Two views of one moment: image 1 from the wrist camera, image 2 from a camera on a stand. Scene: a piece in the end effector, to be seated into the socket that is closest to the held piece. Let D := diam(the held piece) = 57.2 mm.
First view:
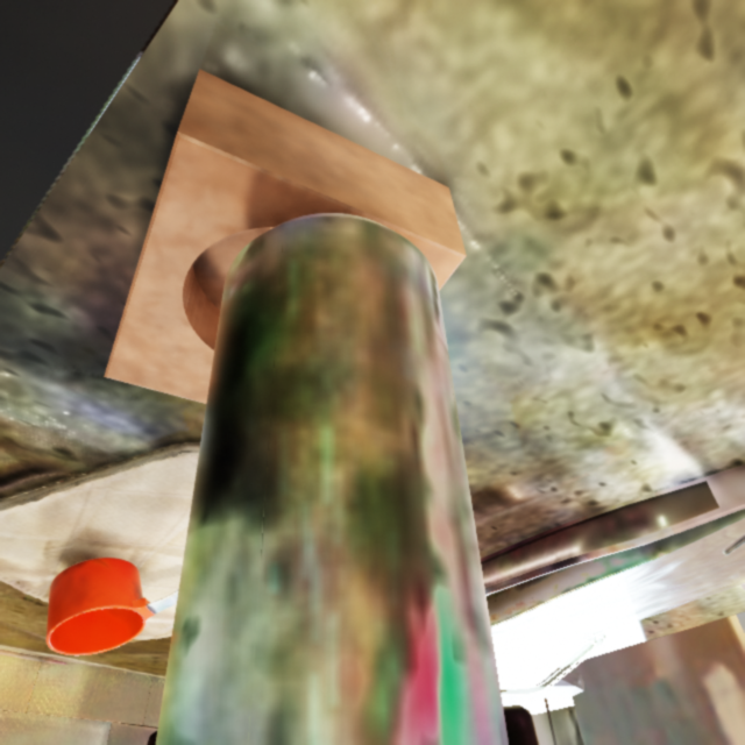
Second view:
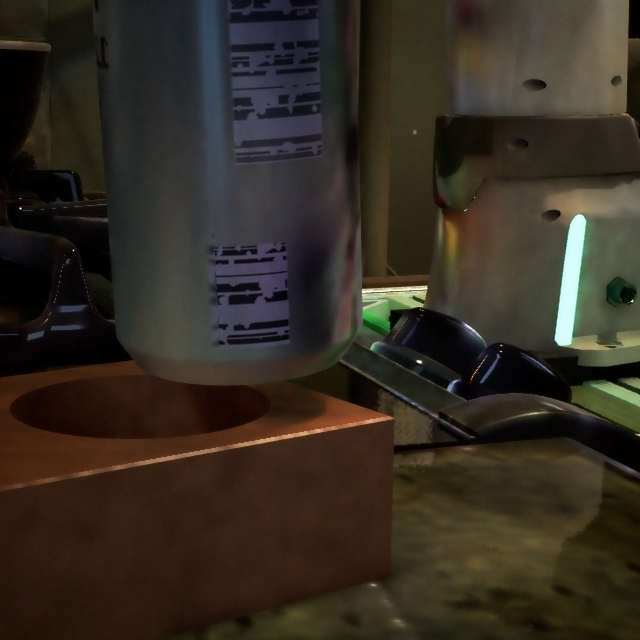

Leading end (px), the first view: (332, 284)
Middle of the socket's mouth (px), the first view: (282, 309)
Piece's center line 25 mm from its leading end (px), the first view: (332, 354)
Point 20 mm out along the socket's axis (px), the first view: (278, 355)
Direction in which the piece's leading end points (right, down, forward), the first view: [-0.04, -0.80, 0.60]
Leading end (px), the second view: (241, 354)
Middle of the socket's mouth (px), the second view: (142, 403)
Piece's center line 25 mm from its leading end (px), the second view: (236, 249)
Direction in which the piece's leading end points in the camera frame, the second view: [0.03, 0.97, 0.26]
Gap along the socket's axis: 10 mm
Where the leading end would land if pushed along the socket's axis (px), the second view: (241, 396)
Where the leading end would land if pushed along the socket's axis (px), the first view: (332, 261)
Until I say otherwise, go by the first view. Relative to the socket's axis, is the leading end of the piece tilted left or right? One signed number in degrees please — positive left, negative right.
0
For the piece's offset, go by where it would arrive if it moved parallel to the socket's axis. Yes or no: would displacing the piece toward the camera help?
No
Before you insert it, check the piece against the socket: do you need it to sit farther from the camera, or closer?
Farther
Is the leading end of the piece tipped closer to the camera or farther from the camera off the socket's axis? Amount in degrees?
5 degrees closer
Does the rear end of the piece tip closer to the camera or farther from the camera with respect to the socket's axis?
Farther
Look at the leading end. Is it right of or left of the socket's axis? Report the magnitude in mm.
14 mm right
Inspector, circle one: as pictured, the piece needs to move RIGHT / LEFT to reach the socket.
Left
